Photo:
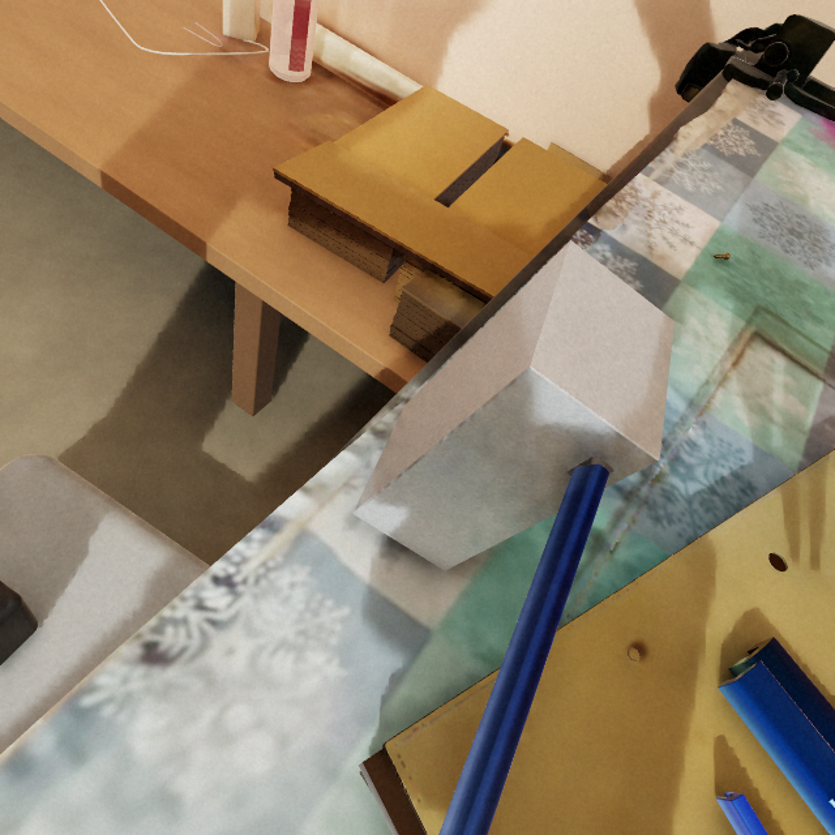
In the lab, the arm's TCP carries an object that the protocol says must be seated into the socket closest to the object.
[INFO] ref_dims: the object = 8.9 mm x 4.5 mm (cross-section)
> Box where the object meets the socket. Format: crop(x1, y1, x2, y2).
crop(520, 360, 740, 580)
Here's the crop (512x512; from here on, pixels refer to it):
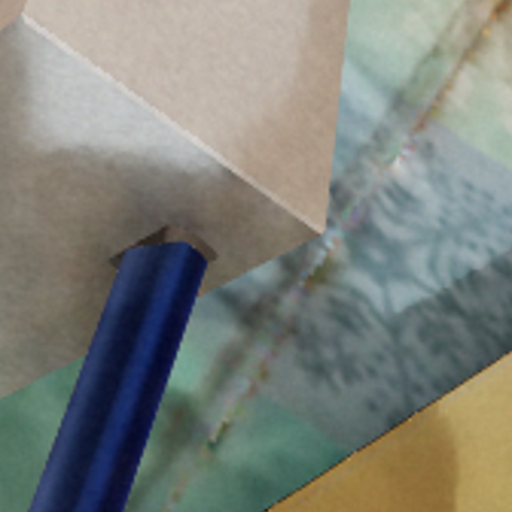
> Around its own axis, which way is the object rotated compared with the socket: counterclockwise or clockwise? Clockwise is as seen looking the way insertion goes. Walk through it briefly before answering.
Across its leading end, its midline runs from (154, 243) to (180, 266)
Matched to the socket, that would run from (151, 244) to (183, 265)
So it's rolled about 11° clockwise
=> Clockwise
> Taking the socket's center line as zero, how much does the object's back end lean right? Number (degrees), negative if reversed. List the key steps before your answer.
Leading end at (167, 254)
20 mm back along its center line: (110, 416)
If it were straight, that would be at (137, 406)
The difference has a component of 25.2 px left
At about 10.31 px/mm, that's 25.2 / 10.31 = 2.4 mm
Its back end leans asin(2.4 / 20) = 7° that way, so its leading end points right
=> -7
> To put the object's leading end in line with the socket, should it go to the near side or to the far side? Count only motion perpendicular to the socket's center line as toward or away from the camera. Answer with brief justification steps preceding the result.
Leading end at (167, 254), socket at (163, 258)
Gap along the axis ≈ 3.1 mm
Pushed straight in, it lands at (171, 233)
Its miss has a component of 25.8 px to the near side
Scale that way ≈ 5.74 px/mm
Offset = 25.8 / 5.74 = 4.5 mm
=> Far side
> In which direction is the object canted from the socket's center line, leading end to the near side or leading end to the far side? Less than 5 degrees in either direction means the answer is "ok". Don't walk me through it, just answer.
Near side
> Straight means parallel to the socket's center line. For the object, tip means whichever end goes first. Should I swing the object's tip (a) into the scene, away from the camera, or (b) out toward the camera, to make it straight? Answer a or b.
a
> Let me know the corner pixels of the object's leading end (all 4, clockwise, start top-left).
(123, 247), (186, 238), (213, 262), (149, 270)
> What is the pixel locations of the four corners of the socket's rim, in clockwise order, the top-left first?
(104, 261), (175, 220), (224, 255), (152, 293)
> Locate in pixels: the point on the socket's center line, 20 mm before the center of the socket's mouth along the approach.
(134, 404)
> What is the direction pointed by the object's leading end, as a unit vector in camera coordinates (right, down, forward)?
[0.42, -0.79, 0.44]
